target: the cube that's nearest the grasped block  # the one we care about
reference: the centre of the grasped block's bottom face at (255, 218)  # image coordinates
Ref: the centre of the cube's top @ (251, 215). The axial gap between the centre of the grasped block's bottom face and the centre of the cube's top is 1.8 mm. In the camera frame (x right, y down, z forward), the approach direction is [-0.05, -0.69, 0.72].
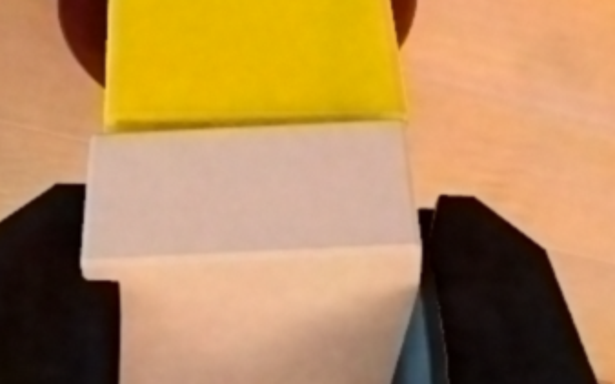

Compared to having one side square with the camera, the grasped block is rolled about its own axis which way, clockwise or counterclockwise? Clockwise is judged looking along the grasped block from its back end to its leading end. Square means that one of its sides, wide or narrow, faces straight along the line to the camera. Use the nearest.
counterclockwise
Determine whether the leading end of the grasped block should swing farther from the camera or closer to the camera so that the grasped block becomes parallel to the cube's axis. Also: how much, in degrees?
farther, 1 degree
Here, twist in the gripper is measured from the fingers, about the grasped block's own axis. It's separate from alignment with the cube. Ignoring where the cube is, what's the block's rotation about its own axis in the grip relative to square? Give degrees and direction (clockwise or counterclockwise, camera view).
8° counterclockwise
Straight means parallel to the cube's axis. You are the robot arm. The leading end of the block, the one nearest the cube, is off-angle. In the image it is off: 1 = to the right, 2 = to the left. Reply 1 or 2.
1
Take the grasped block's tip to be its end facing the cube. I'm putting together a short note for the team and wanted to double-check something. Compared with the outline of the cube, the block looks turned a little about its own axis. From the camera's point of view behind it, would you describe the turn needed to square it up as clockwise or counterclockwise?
Clockwise
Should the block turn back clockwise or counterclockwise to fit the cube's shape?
clockwise
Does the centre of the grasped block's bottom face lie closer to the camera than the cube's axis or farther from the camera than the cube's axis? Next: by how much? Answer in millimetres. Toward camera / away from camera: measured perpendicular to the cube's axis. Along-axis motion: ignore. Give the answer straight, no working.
closer, 1.9 mm
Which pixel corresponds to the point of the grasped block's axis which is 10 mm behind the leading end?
(257, 308)
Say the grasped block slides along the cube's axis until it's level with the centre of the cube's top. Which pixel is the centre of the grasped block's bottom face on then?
(254, 203)
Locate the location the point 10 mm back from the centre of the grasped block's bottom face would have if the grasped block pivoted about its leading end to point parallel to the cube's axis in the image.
(260, 307)
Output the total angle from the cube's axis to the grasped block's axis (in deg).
2 degrees
